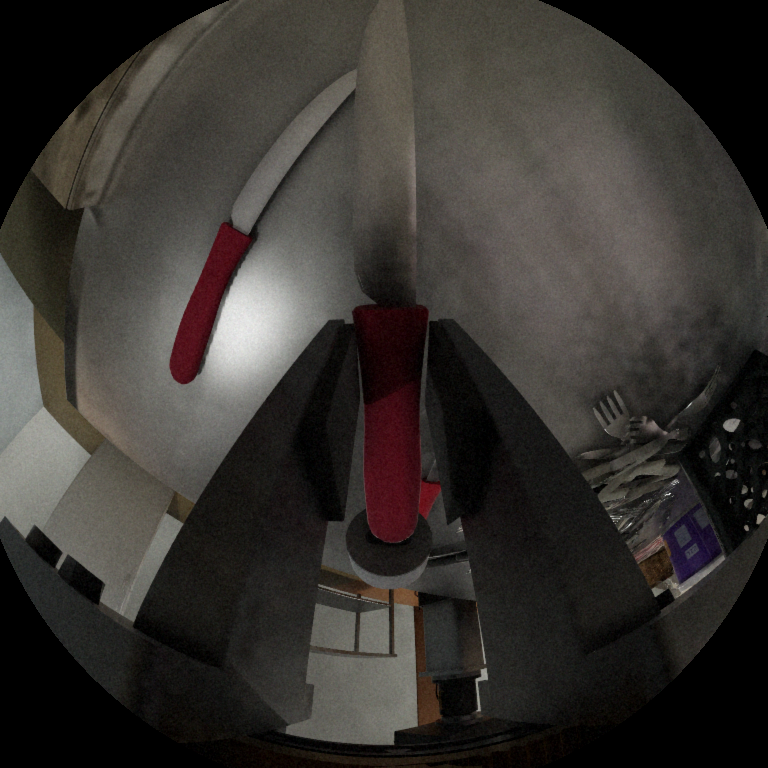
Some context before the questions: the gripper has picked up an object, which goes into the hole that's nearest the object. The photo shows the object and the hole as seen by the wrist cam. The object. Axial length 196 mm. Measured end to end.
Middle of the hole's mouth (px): (389, 537)
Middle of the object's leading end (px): (392, 538)
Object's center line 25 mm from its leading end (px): (392, 507)
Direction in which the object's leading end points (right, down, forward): [0.02, 0.87, 0.50]
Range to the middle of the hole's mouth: 13.9 cm
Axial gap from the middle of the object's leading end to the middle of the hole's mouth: 4 mm
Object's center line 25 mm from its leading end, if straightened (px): (393, 510)
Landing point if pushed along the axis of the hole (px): (392, 542)
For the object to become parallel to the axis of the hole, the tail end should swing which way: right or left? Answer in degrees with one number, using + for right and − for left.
0
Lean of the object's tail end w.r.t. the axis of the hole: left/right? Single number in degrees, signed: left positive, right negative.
0
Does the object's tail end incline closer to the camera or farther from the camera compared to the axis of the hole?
Farther
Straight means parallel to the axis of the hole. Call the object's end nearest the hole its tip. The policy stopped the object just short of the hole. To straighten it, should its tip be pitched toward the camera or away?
Its tip should be pitched away from the camera.
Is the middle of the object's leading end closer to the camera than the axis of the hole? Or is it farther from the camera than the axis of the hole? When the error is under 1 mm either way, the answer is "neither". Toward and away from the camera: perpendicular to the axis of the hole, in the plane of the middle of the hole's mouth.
Closer
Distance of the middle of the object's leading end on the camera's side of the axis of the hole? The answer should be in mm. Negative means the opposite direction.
3
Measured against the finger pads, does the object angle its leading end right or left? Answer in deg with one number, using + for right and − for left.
0
